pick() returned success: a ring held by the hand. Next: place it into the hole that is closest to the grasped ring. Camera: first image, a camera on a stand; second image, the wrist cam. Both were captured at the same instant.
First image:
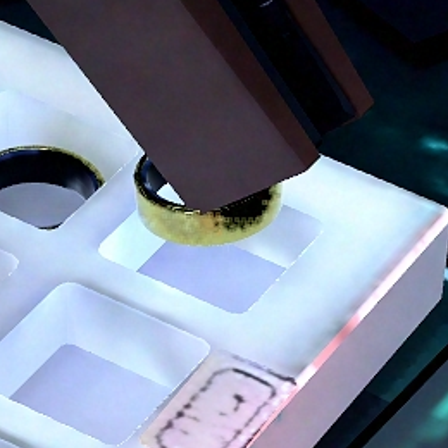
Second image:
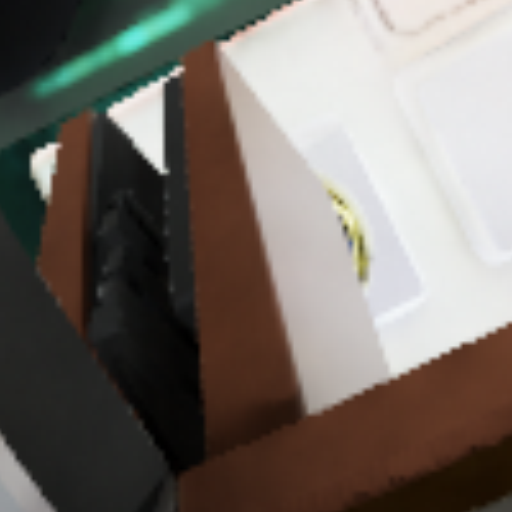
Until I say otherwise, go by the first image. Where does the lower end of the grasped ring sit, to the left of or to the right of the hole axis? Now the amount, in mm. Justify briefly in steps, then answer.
Leading end at [210, 205], hole at [212, 238]
Gap along the axis ≈ 7.1 mm
Pushed straight in, it lands at [208, 239]
Its miss has a component of 4.3 px to the left
Scale that way ≈ 6.21 px/mm
Offset = 4.3 / 6.21 = 0.7 mm
So: left, 0.7 mm
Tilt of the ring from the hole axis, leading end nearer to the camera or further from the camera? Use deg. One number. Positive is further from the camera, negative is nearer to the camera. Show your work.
Leading end at [210, 205]
10 mm back along its center line: [205, 154]
If it were straight, that would be at [213, 156]
The difference has a component of 2.8 px further from the camera
At about 3.96 px/mm, that's 2.8 / 3.96 = 0.7 mm
Its back end leans asin(0.7 / 10) = 4° that way, so its leading end points nearer to the camera
So: -4
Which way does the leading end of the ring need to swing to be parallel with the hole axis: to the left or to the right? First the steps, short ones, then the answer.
Leading end at [210, 205]
10 mm back along its center line: [205, 154]
If it were straight, that would be at [213, 156]
The difference has a component of 8.5 px to the left
At about 6.35 px/mm, that's 8.5 / 6.35 = 1.3 mm
Its back end leans asin(1.3 / 10) = 7° that way, so its leading end points to the right
So: left
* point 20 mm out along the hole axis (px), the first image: [219, 141]
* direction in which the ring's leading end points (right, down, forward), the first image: [0.04, 0.81, 0.58]
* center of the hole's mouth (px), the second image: [292, 249]
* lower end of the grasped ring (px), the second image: [283, 252]
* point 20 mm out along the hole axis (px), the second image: [246, 258]
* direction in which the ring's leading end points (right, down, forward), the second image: [0.20, -0.13, 0.97]
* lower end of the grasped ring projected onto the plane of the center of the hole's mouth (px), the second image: [298, 249]
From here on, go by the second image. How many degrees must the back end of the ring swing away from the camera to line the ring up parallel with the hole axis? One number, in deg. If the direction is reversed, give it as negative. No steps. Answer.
3
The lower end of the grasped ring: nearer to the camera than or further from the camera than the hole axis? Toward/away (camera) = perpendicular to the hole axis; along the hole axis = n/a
nearer
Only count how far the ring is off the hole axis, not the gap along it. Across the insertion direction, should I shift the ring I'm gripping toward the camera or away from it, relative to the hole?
I should shift it away from the camera.
